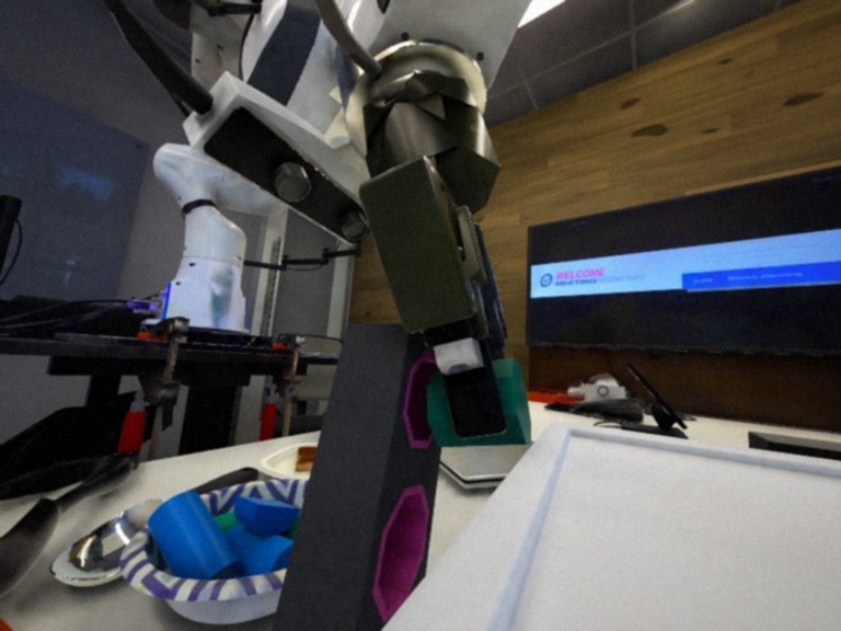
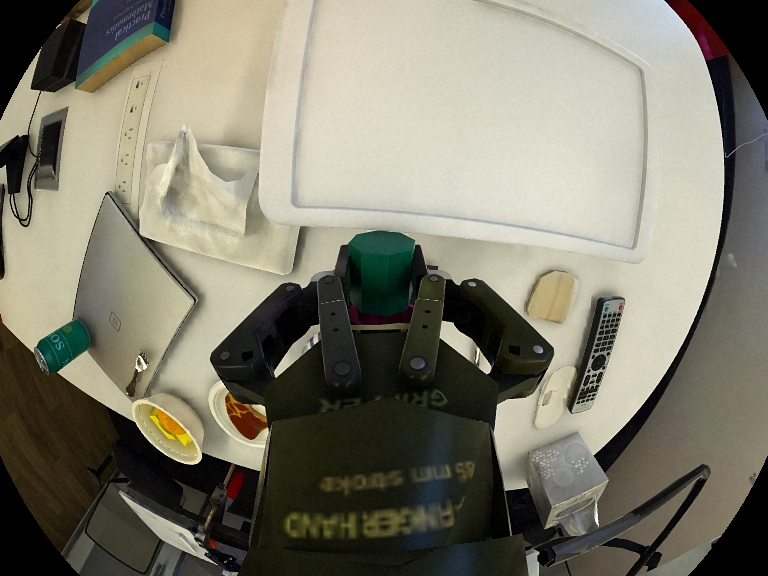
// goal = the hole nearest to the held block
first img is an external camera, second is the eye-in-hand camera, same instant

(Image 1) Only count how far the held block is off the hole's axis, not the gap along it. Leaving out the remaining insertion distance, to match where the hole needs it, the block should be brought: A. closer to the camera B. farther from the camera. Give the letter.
A
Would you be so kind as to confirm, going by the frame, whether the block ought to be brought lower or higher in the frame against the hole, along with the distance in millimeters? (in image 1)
Higher, 4 mm
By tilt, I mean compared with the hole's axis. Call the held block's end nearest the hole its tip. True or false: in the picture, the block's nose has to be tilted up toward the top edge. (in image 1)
True
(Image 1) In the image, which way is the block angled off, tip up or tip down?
Tip down
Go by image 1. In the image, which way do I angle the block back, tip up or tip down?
Tip up
